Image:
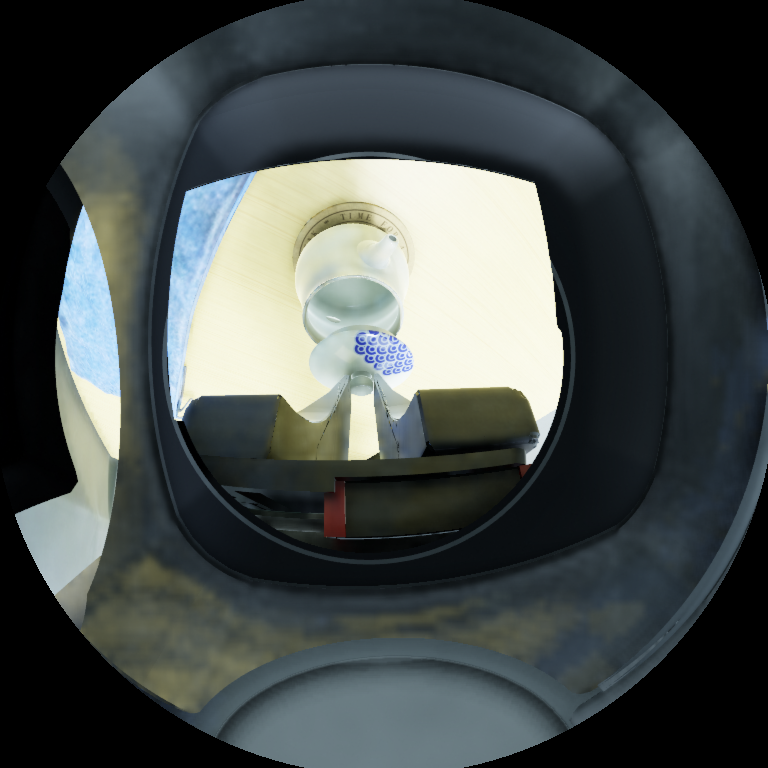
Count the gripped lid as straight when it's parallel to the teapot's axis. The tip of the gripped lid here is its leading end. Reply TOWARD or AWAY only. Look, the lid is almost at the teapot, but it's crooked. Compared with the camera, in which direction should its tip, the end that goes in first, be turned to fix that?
AWAY
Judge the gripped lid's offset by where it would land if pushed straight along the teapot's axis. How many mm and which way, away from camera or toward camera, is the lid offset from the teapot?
18 mm away from the camera.
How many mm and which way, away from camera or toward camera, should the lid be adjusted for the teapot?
18 mm toward the camera.
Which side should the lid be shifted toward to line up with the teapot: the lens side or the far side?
the lens side
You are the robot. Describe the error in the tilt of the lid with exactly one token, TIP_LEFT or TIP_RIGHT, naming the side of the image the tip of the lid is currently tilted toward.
TIP_RIGHT
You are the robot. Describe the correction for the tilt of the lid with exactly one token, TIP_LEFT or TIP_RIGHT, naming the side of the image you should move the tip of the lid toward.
TIP_LEFT
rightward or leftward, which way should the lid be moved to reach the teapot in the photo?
leftward
